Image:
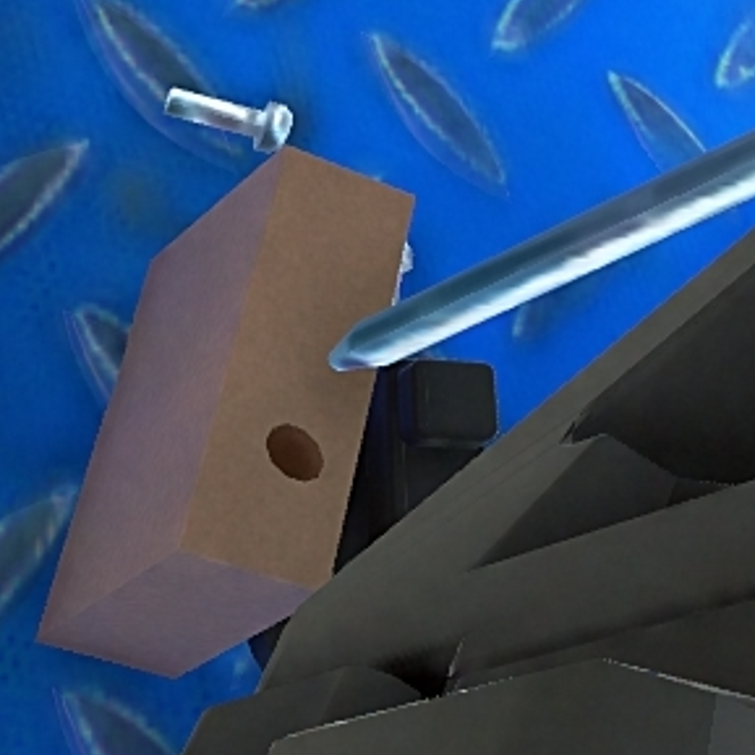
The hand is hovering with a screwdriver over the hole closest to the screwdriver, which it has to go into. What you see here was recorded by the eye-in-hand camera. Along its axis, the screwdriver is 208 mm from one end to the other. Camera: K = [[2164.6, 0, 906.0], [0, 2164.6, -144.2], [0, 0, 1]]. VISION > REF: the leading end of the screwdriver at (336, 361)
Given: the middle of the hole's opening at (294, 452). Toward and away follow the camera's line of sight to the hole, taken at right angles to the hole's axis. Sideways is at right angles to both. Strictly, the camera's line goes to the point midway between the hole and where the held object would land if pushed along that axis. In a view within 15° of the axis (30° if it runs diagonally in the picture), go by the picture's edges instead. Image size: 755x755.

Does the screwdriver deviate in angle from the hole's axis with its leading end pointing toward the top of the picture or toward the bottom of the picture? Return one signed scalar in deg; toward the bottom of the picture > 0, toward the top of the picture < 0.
-6

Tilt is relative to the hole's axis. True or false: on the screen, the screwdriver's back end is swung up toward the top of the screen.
False

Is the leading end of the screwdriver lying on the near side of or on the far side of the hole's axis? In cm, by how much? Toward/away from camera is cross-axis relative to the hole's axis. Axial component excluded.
0.5 cm to the far side

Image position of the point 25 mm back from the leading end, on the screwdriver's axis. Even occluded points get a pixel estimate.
(455, 311)

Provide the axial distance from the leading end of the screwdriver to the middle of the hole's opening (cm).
0.9

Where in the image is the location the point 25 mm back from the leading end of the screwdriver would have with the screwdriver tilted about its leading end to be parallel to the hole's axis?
(448, 283)

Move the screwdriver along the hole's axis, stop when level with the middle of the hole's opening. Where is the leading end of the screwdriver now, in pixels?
(300, 385)
